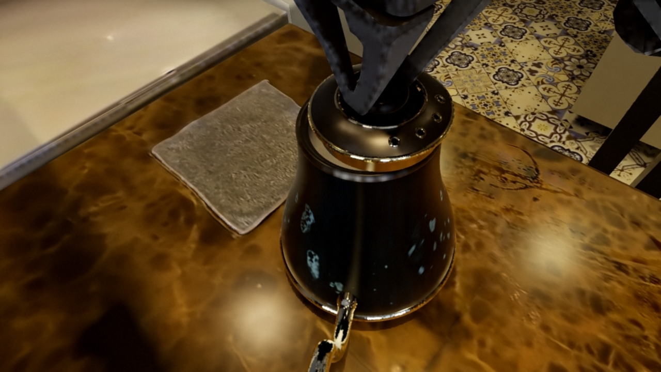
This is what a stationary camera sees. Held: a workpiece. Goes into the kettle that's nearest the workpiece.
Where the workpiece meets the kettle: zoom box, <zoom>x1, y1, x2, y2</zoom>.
<zoom>220, 40, 500, 320</zoom>
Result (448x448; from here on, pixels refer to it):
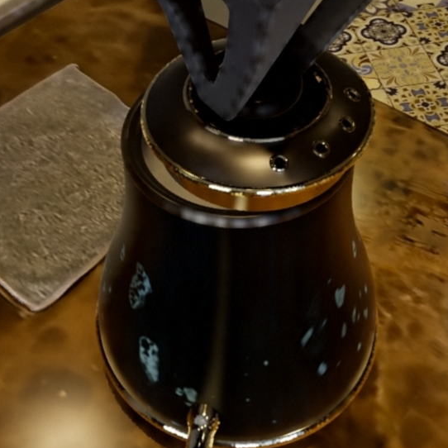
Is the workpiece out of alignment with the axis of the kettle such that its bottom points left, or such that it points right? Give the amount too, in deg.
0°
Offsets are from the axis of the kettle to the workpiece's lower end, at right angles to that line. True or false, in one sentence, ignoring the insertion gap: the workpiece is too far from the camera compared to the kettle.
False, it is not too far from the camera.
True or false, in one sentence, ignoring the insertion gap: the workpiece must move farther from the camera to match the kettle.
True, it must move farther from the camera.
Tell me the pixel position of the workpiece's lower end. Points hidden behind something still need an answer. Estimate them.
(254, 137)
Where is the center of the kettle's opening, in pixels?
(237, 127)
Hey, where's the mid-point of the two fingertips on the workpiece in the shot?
(252, 86)
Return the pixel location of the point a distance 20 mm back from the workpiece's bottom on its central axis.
(256, 93)
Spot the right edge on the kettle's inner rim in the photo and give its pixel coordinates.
(349, 129)
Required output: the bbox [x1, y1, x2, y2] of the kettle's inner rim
[130, 60, 348, 210]
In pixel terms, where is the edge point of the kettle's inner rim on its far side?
(240, 59)
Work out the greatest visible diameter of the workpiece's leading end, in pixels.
195 px
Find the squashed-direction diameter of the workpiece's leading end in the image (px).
138 px
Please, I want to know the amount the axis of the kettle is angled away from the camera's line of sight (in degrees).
47°
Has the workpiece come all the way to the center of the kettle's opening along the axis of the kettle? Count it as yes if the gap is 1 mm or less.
No
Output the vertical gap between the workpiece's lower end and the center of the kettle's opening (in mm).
8 mm
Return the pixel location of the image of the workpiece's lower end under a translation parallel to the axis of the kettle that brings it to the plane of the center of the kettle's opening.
(253, 152)
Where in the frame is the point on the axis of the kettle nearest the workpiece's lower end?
(237, 112)
